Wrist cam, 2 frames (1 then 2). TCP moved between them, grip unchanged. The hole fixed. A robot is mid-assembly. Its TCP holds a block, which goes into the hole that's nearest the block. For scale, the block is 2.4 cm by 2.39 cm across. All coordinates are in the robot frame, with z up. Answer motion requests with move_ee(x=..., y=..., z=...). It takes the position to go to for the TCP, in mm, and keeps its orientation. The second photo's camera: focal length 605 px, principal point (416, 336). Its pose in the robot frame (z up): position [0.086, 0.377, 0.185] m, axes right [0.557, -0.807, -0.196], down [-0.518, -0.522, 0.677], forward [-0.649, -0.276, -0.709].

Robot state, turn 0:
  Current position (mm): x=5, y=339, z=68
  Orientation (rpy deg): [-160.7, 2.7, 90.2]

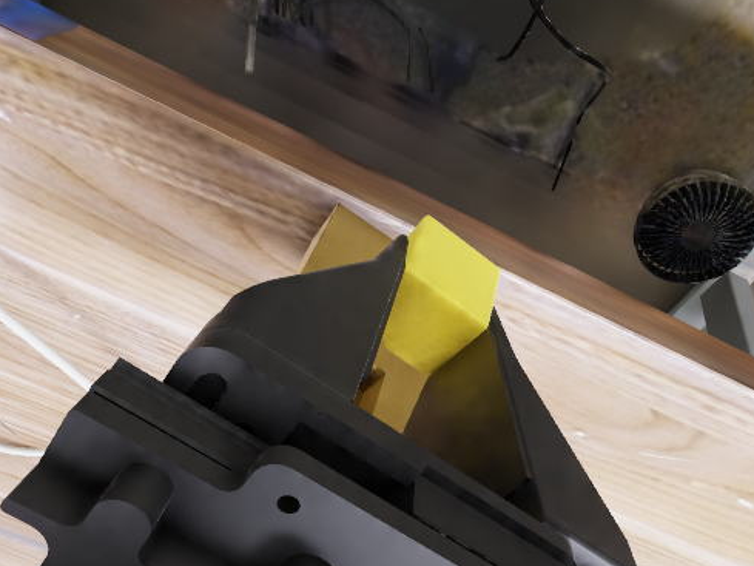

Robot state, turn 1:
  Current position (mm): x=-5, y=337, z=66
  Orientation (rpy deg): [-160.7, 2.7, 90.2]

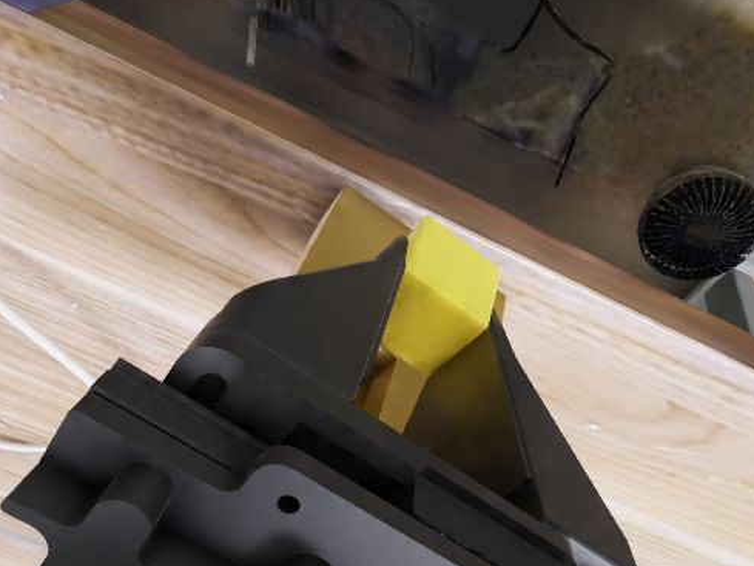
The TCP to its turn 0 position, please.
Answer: move_ee(x=5, y=339, z=68)

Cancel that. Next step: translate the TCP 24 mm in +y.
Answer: move_ee(x=-5, y=361, z=66)
